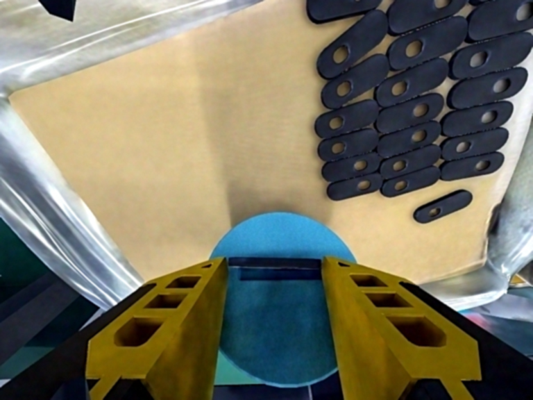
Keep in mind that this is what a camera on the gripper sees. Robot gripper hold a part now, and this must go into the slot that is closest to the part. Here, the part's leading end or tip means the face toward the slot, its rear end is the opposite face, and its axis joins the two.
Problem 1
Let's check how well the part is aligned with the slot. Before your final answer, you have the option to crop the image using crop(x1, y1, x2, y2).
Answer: crop(140, 170, 340, 370)
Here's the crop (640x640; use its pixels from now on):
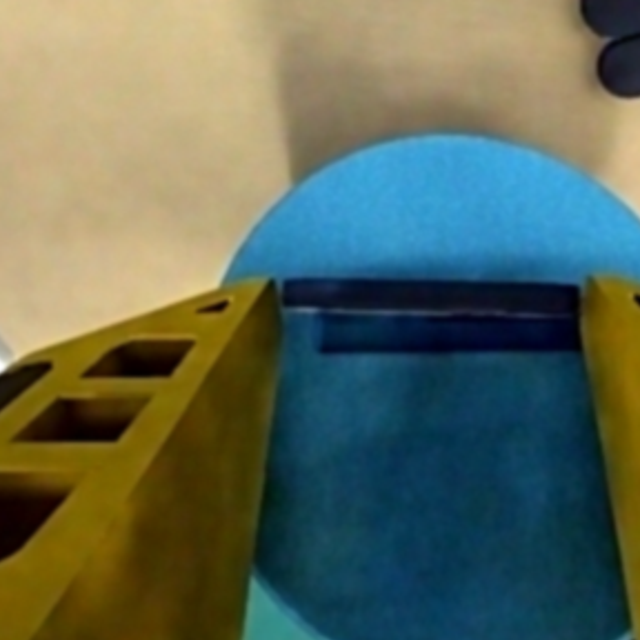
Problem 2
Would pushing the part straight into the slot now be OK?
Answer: No. Tilt the part's rear end 21 degrees away from the camera, pivoting on its leading end. Shift the part 4.7 mm right. Then push it straight in.
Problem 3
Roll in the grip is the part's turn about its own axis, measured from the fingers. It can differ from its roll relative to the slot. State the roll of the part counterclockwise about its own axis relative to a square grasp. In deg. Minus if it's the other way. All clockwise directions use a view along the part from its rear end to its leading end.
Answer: -1
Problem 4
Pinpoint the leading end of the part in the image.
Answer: (428, 301)
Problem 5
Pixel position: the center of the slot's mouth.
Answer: (453, 324)
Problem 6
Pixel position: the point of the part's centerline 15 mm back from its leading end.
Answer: (430, 297)
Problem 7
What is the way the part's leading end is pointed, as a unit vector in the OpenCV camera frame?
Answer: [0.03, 0.39, 0.92]
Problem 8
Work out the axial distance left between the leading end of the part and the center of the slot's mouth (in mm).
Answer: 9.9 mm
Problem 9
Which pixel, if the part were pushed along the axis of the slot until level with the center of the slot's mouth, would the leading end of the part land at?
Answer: (429, 323)
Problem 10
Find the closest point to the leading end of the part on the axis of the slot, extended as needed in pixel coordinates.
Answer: (454, 303)
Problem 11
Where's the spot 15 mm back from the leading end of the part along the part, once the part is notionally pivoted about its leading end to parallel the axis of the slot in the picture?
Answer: (428, 262)
